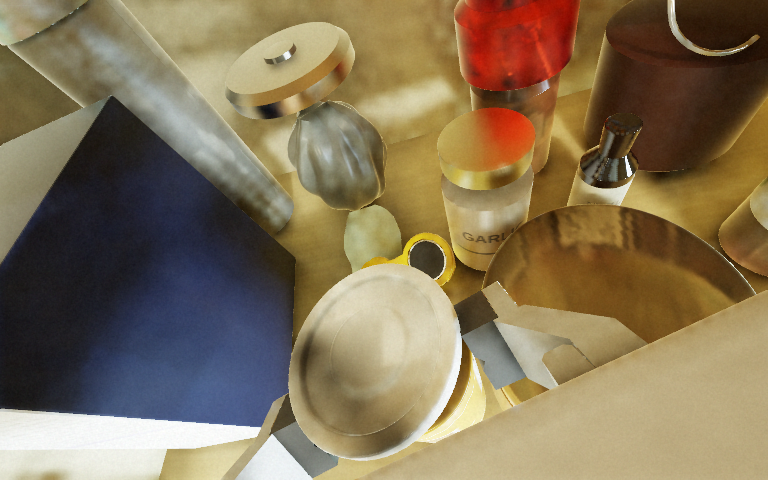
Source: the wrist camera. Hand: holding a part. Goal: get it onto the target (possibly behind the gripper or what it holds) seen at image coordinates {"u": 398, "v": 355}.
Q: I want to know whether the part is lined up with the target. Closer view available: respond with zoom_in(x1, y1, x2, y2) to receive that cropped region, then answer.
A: zoom_in(270, 180, 570, 480)
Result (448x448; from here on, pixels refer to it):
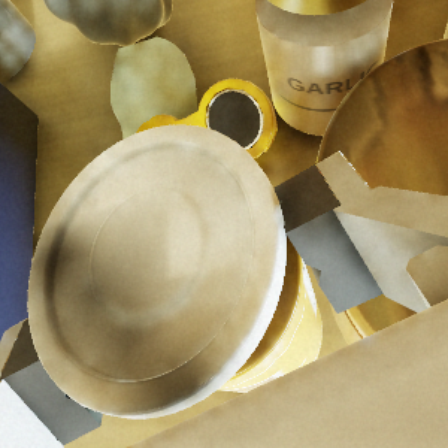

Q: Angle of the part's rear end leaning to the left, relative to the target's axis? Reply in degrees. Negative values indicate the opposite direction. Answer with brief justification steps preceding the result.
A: Leading end at [152, 253]
10 mm back along its center line: [122, 232]
If it were straight, that would be at [132, 238]
The difference has a component of 11.0 px to the left
At about 5.74 px/mm, that's 11.0 / 5.74 = 1.9 mm
Its rear end leans asin(1.9 / 10) = 11° that way, so its leading end points to the right
=> 11

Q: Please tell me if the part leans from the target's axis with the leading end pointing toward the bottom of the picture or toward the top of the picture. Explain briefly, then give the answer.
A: Leading end at [152, 253]
10 mm back along its center line: [122, 232]
If it were straight, that would be at [132, 238]
The difference has a component of 7.2 px toward the top of the picture
At about 6.15 px/mm, that's 7.2 / 6.15 = 1.2 mm
Its rear end leans asin(1.2 / 10) = 7° that way, so its leading end points toward the bottom of the picture
=> Down

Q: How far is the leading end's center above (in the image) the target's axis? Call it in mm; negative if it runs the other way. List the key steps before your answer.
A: Leading end at [152, 253], target at [191, 261]
Gap along the axis ≈ 25.4 mm
Pushed straight on, it lands at [189, 281]
Its miss has a component of 19.9 px toward the bottom of the picture
Scale that way ≈ 4.68 px/mm
Offset = 19.9 / 4.68 = 4.3 mm
=> -4.3
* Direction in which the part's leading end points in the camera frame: [0.47, 0.58, 0.67]
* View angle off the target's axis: 20 deg
